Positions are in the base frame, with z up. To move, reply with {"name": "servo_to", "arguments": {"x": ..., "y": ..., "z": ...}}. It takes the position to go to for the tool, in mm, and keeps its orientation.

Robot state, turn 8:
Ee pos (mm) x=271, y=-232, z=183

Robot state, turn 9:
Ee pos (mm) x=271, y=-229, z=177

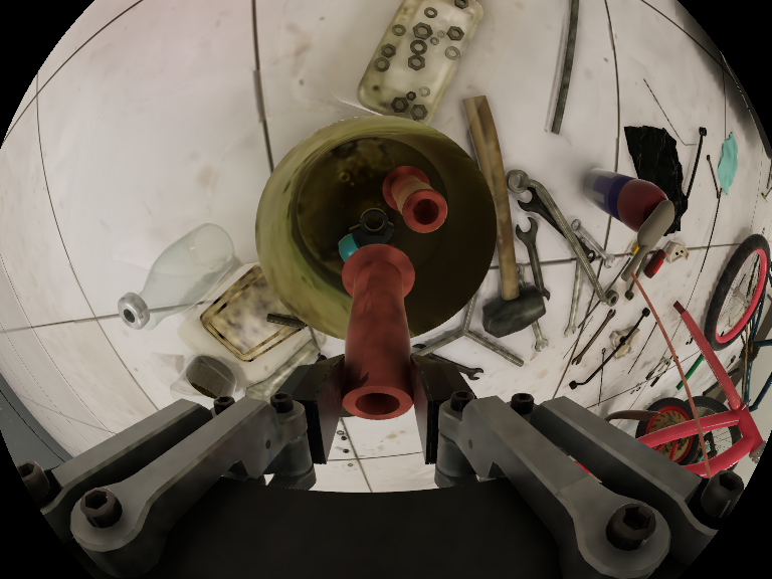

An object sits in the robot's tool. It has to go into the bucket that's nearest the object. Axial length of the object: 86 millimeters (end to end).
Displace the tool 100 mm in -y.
{"name": "servo_to", "arguments": {"x": 271, "y": -329, "z": 177}}
